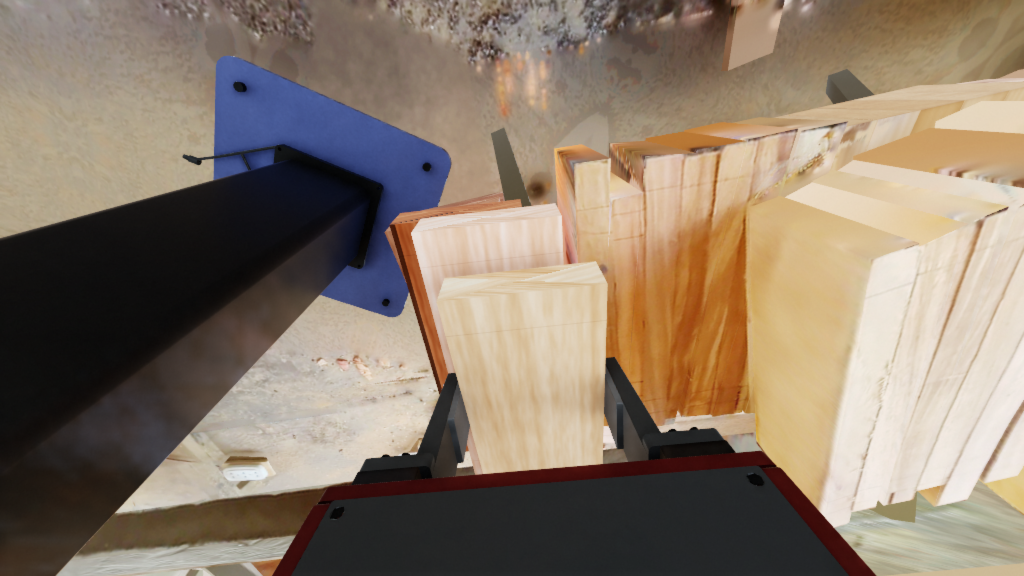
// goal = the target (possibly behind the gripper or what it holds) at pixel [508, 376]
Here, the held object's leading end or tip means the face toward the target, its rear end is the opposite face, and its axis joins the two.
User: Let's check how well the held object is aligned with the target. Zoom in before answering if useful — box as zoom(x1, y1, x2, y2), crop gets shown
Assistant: zoom(320, 46, 850, 576)
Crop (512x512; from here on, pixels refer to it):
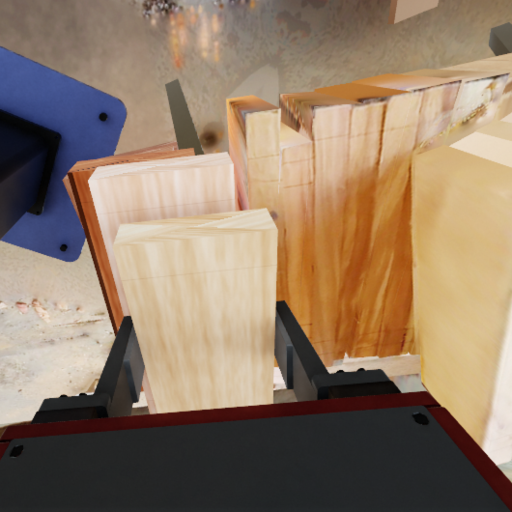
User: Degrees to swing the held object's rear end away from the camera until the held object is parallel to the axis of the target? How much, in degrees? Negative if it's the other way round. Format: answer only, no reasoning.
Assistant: -1
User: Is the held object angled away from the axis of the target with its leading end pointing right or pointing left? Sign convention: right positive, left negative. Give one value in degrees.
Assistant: +1
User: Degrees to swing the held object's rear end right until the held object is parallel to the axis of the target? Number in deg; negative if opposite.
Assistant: +1
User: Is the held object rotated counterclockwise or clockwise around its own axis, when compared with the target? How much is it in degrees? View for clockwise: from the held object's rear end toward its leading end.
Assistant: counterclockwise, 1 degree
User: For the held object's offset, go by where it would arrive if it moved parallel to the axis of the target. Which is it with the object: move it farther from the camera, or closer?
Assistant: Move it closer to the camera, 20.1 mm.
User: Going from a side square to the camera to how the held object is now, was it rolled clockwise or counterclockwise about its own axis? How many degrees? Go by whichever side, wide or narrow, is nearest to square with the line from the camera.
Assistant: counterclockwise, 1 degree
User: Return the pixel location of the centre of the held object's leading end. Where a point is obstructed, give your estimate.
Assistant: (208, 350)
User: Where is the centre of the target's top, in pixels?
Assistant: (182, 318)
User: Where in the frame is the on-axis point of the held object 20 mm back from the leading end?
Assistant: (211, 377)
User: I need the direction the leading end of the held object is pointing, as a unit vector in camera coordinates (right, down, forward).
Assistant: [-0.01, -0.50, 0.87]
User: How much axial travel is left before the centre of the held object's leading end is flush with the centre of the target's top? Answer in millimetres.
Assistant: 9.2 mm
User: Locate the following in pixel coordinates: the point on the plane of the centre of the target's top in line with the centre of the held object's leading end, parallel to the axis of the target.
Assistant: (207, 339)
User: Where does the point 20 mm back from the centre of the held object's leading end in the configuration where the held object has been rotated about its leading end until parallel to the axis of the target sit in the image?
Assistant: (211, 376)
